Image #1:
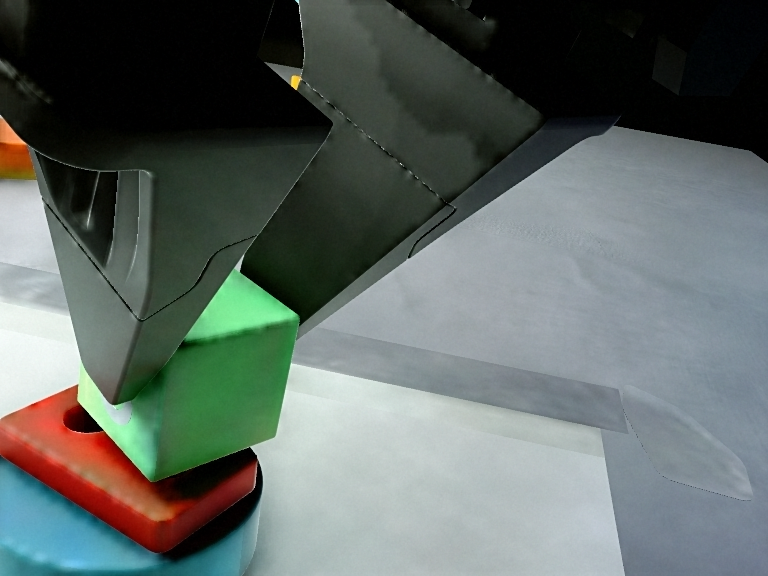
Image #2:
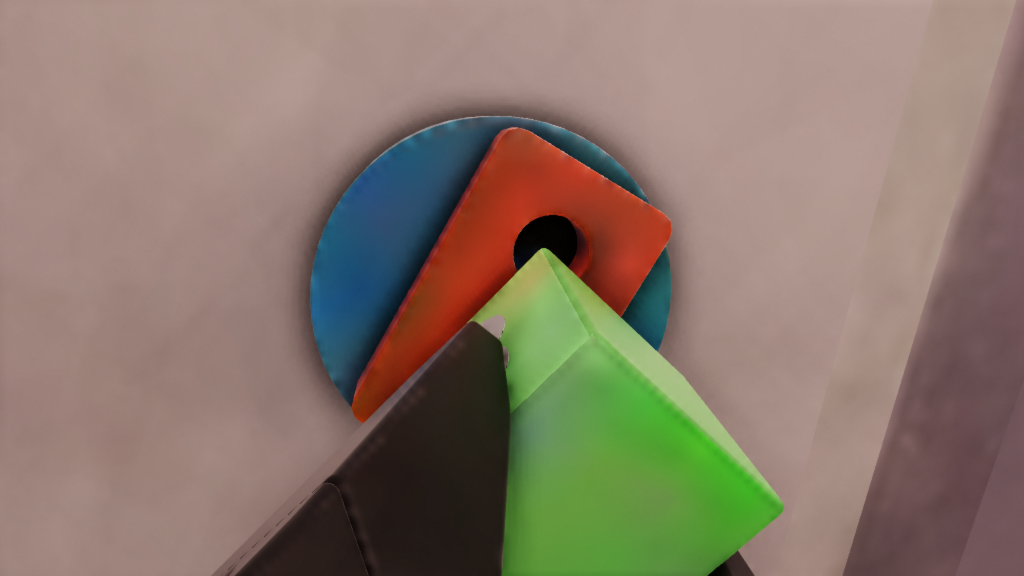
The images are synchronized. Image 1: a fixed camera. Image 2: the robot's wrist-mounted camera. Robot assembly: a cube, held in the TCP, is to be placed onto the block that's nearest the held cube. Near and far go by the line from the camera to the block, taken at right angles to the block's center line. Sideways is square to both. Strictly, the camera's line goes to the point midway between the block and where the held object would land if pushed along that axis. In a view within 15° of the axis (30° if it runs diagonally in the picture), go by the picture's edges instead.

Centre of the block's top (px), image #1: (128, 437)
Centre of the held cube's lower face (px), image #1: (177, 420)
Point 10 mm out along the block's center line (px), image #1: (130, 390)
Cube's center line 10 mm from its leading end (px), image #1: (183, 376)
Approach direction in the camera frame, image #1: [-0.15, 0.92, 0.37]
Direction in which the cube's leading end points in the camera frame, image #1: [-0.22, 0.88, 0.41]
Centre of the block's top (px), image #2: (512, 320)
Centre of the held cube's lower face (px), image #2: (542, 385)
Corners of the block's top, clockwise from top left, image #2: (511, 117), (682, 223), (513, 493), (342, 418)
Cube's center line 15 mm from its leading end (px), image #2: (563, 451)
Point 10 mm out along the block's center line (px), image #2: (525, 347)
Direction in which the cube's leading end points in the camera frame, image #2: [-0.10, -0.32, 0.94]
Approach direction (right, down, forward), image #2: [-0.15, -0.26, 0.95]
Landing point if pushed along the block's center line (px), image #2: (538, 377)
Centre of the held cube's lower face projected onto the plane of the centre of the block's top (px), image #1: (176, 433)

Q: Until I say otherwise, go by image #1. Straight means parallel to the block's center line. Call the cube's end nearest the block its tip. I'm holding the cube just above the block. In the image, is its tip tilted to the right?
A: No

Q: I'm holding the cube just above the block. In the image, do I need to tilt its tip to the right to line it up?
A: Yes

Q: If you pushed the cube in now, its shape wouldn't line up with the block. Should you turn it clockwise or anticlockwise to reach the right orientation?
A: Turn it anticlockwise.

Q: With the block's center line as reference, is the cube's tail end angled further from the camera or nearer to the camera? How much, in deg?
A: 3.5 degrees nearer

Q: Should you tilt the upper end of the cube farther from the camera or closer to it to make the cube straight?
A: farther

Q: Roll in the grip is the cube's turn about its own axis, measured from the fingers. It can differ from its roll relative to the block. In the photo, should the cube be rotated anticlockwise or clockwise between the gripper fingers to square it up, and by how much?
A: It should be rotated 2.2° anticlockwise between the fingers.

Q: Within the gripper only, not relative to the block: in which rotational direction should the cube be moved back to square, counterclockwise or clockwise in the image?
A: Counterclockwise

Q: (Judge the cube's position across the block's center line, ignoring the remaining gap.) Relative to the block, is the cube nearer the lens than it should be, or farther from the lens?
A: Farther

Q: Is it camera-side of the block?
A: No.

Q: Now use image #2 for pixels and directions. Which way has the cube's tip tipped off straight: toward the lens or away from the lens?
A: Toward the lens, by 2.4°.

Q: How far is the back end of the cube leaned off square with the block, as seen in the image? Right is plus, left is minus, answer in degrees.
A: -4.1°

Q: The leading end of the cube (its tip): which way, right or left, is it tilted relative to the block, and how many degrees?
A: Right, 4.1°
